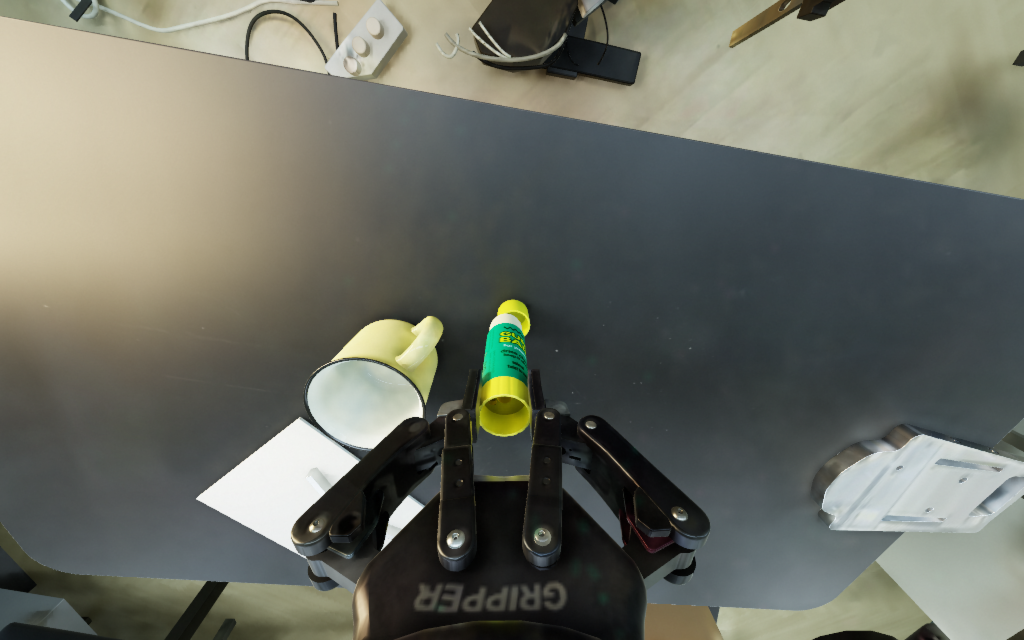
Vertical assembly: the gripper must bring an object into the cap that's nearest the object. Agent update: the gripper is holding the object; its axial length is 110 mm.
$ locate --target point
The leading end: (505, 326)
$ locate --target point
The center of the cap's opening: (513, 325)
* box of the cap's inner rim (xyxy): [498, 311, 528, 338]
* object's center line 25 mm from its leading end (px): (505, 340)
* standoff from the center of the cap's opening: 20 mm
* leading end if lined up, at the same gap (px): (514, 335)
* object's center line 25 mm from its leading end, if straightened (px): (506, 340)

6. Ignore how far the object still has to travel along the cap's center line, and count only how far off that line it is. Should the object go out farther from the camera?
Yes

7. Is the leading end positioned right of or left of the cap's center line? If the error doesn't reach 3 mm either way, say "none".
left

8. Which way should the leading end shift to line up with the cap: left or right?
right
